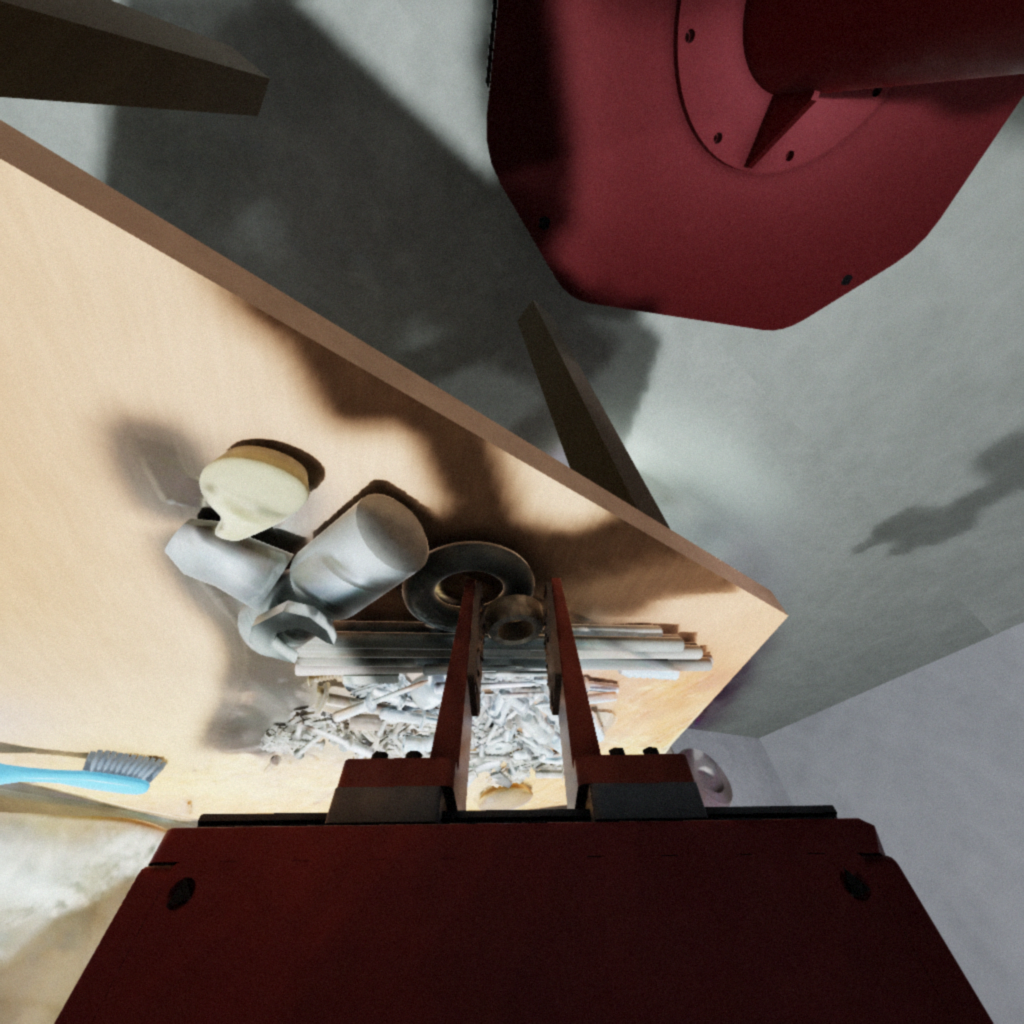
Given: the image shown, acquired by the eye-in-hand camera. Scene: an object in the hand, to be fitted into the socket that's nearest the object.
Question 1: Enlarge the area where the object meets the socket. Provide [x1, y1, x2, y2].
[320, 450, 620, 750]
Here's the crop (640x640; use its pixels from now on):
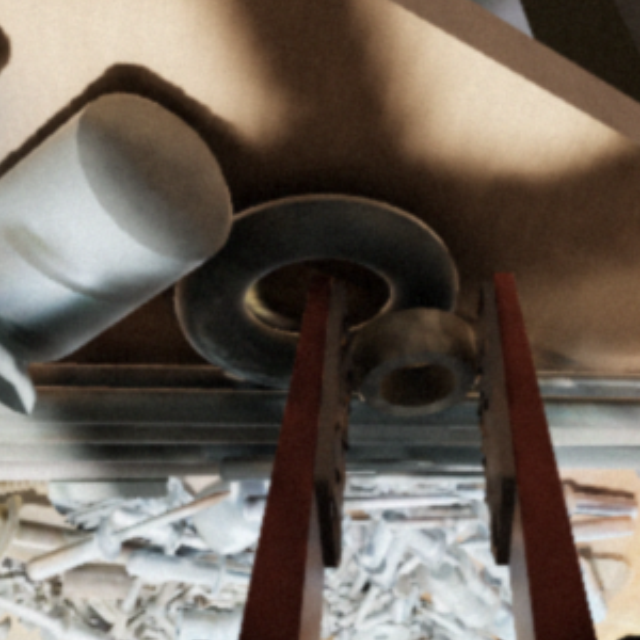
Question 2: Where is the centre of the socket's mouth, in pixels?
(319, 319)
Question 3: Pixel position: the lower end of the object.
(412, 346)
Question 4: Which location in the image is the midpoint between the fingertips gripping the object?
(413, 325)
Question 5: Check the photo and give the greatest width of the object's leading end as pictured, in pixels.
125 px
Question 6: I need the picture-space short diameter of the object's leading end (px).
72 px
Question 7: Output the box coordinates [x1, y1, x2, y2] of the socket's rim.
[227, 259, 410, 372]
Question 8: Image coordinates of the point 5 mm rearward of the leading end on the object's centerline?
(415, 369)
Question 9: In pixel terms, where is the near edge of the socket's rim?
(311, 259)
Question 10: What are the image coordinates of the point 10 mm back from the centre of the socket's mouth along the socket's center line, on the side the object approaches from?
(321, 366)
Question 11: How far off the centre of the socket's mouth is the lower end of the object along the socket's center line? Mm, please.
3.4 mm
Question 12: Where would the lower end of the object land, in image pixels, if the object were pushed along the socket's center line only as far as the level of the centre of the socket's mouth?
(410, 331)
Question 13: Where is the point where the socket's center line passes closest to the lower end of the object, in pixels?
(320, 335)
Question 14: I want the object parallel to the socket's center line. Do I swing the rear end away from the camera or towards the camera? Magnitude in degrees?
towards, 1.0°
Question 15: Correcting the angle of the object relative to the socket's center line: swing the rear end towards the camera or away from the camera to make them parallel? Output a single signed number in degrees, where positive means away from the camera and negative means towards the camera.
-1.0
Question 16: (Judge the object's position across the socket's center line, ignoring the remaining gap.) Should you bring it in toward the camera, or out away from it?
In toward the camera
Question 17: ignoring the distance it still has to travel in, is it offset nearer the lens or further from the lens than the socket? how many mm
further from the lens, 6.2 mm
